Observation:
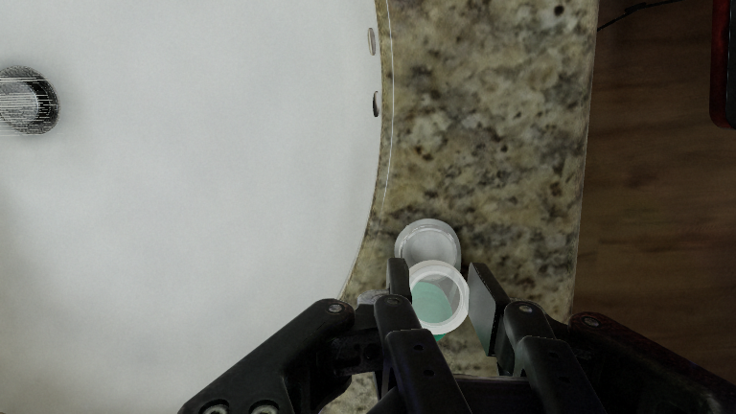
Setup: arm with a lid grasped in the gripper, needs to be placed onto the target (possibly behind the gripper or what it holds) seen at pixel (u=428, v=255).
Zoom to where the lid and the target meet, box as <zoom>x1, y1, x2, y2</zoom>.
<zoom>350, 150, 560, 360</zoom>
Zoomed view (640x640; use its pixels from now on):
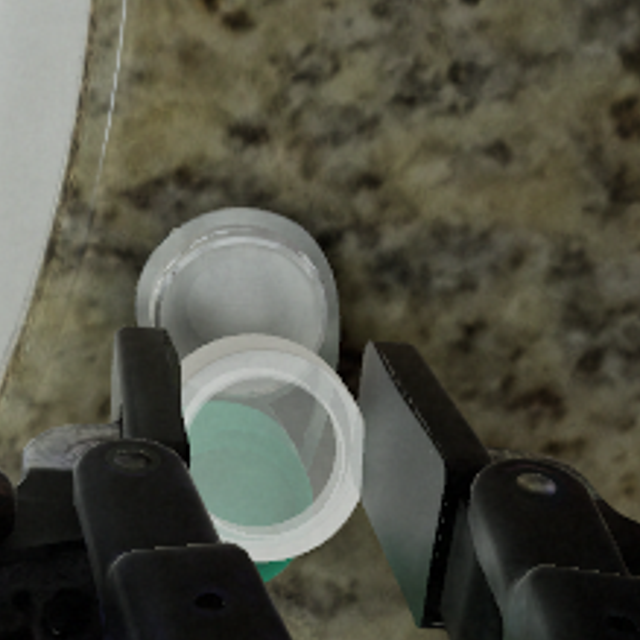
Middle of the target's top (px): (240, 319)
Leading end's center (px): (252, 441)
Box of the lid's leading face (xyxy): [144, 334, 359, 548]
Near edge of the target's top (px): (214, 240)
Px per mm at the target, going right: 6.6
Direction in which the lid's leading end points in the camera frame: [0.00, -0.01, 1.00]
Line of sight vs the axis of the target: 25 deg
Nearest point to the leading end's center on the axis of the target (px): (252, 351)
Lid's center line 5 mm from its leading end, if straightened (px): (257, 458)
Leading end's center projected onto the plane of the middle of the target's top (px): (240, 404)
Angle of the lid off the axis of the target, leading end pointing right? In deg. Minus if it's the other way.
-5
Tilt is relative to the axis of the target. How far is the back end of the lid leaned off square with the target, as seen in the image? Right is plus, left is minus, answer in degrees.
5°
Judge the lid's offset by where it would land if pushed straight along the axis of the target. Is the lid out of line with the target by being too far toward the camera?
No
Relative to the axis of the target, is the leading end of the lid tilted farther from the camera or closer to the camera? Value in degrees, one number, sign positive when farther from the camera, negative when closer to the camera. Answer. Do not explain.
+15
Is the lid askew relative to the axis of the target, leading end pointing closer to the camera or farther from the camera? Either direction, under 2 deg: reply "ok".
Farther
